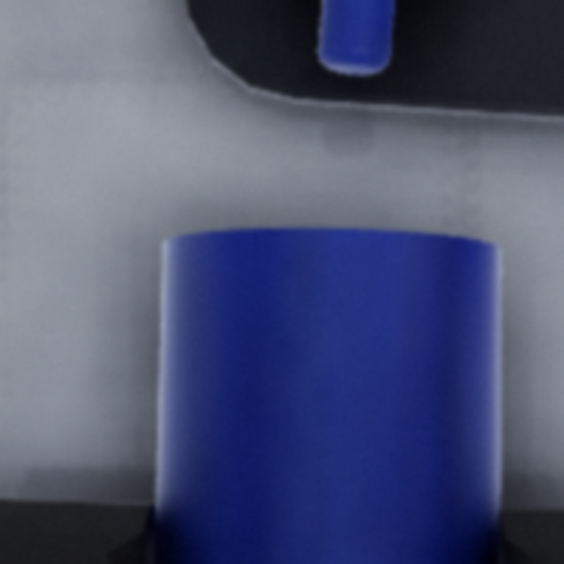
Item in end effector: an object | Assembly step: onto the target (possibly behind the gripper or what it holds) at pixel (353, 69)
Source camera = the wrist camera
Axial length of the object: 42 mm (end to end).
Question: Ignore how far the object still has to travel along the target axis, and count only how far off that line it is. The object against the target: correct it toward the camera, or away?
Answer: away

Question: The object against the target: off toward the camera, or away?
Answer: toward the camera

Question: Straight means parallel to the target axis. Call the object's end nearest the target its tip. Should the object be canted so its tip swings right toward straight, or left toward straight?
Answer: Right

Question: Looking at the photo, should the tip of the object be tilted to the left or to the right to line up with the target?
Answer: To the right.

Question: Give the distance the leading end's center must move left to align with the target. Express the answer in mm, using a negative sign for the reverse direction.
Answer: -0.6

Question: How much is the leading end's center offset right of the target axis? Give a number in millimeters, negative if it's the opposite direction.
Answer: -0.6

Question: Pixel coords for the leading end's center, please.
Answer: [331, 248]

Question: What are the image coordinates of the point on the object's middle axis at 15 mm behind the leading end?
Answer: [327, 537]

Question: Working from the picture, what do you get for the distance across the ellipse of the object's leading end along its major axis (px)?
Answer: 336 px

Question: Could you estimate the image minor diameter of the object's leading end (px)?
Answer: 37 px

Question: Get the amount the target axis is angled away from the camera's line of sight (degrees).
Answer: 78°

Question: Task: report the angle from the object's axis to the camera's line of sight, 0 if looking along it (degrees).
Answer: 84°

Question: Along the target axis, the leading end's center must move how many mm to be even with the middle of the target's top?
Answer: 10.9 mm

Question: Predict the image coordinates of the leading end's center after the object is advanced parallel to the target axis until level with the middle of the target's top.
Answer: [344, 58]
